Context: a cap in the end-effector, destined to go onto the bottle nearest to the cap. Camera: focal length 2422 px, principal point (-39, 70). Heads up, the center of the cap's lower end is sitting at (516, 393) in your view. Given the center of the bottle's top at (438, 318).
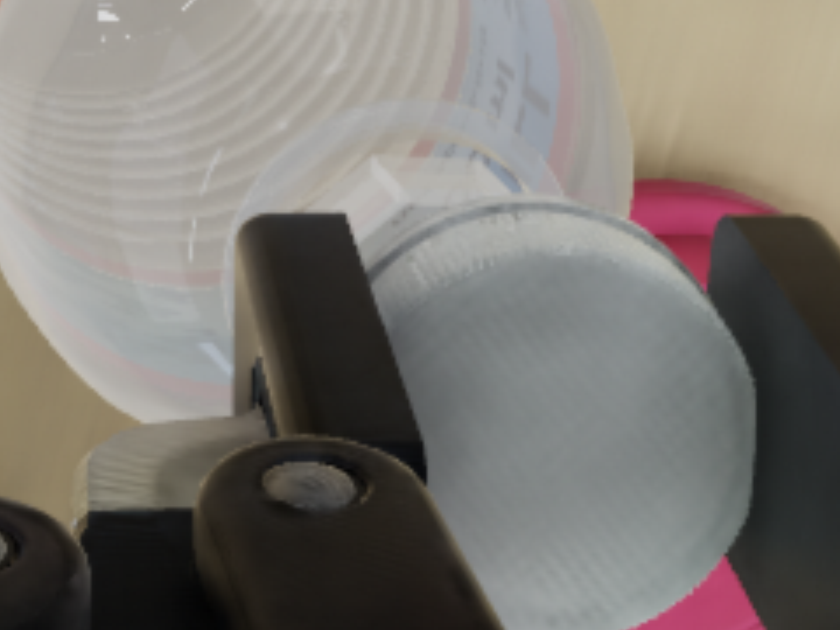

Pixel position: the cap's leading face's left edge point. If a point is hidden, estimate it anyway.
(308, 392)

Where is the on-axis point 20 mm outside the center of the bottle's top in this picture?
(519, 419)

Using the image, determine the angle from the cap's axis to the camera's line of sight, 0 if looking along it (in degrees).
21°

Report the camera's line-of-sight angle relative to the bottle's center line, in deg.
27°

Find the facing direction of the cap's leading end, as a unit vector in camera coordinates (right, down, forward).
[0.03, -0.19, 0.98]

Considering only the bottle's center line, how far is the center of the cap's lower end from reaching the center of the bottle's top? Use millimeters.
26 mm

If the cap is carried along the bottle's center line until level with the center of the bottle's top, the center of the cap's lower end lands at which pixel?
(410, 263)

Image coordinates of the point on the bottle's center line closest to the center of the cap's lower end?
(548, 455)

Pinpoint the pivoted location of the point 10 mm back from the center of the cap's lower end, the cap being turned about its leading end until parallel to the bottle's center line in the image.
(566, 453)

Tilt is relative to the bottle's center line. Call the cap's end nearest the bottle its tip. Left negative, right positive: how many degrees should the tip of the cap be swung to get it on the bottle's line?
-8°

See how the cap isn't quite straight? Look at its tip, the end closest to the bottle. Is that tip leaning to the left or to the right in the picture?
Right

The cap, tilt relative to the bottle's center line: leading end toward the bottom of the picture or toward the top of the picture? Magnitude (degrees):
down, 5°

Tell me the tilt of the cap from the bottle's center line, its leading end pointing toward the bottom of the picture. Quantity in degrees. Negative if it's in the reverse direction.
5

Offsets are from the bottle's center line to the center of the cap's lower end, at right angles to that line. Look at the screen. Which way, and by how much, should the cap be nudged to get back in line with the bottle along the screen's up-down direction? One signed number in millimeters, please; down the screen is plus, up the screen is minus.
+5 mm
